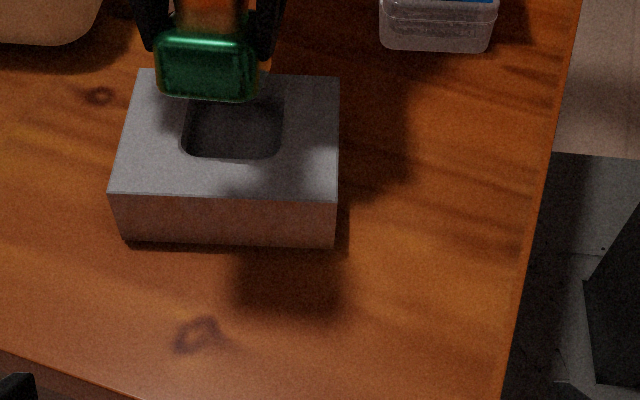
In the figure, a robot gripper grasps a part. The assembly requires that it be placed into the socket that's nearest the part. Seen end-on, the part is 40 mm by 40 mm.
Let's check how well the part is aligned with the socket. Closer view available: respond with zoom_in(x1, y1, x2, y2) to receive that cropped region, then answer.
zoom_in(110, 0, 370, 260)
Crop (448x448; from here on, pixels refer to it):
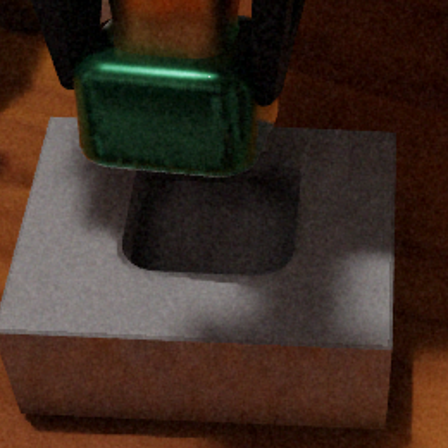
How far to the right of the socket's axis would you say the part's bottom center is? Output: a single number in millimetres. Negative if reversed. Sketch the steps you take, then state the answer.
Bottom at (182, 138), socket at (213, 208)
Gap along the axis ≈ 23.4 mm
Pushed straight in, it lands at (190, 207)
Its miss has a component of 22.6 px to the left
Scale that way ≈ 4.1 px/mm
Offset = 22.6 / 4.1 = 5.5 mm
So: -5.5
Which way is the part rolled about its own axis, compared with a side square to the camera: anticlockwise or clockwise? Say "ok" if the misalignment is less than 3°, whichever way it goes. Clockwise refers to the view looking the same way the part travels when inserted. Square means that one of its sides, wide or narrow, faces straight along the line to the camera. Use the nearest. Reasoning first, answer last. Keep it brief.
Across its bottom, its midline runs from (100, 130) to (266, 145)
Square to the camera, that would run from (96, 140) to (267, 135)
So it's rolled about 15° clockwise
So: clockwise
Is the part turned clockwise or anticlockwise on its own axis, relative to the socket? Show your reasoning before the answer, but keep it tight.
Across its bottom, its midline runs from (100, 130) to (266, 145)
Matched to the socket, that would run from (97, 134) to (267, 141)
So it's rolled about 6° clockwise
So: clockwise
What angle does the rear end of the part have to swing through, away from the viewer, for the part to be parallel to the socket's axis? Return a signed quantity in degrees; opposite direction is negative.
-18
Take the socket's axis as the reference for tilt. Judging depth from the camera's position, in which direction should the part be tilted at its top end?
Toward the camera's position
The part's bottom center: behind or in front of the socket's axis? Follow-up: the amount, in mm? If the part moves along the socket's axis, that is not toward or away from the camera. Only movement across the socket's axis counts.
behind, 1.0 mm
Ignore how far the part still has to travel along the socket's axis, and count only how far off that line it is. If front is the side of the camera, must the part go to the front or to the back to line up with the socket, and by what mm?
To the front, 1.0 mm.
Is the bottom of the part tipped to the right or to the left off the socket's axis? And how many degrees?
left, 3°
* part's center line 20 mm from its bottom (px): (178, 54)
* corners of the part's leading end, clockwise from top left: (124, 97), (281, 111), (248, 184), (72, 167)
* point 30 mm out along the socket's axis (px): (204, 117)
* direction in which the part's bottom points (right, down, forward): [-0.04, 0.82, 0.57]
